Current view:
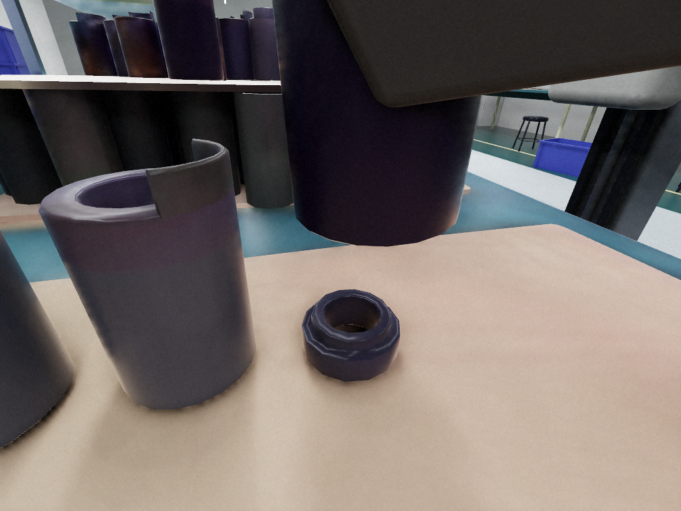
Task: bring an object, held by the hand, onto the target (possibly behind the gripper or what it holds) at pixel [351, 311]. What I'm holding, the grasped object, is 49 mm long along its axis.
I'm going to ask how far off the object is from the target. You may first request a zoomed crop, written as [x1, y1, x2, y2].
[130, 60, 510, 440]
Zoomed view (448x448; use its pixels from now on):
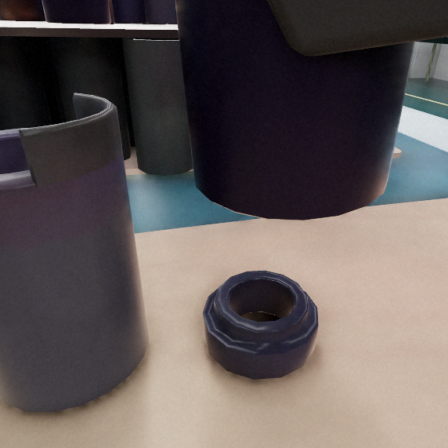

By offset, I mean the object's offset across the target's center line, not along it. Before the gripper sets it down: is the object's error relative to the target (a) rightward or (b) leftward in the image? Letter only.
a

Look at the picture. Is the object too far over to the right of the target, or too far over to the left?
right

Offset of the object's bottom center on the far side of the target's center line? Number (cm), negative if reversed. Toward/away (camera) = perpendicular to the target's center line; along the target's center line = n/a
-0.45

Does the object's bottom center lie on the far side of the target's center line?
No

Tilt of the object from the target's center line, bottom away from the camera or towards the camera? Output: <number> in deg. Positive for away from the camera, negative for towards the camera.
3

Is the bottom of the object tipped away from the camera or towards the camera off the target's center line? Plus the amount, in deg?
Away, 3°

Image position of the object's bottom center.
[288, 175]

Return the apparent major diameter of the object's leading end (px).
191 px

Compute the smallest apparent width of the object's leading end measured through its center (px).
79 px

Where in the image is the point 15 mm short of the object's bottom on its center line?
[292, 76]

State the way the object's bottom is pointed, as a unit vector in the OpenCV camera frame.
[0.02, 0.84, 0.53]

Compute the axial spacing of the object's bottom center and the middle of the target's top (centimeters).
2.94 cm

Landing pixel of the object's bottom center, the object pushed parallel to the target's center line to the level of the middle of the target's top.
[276, 312]
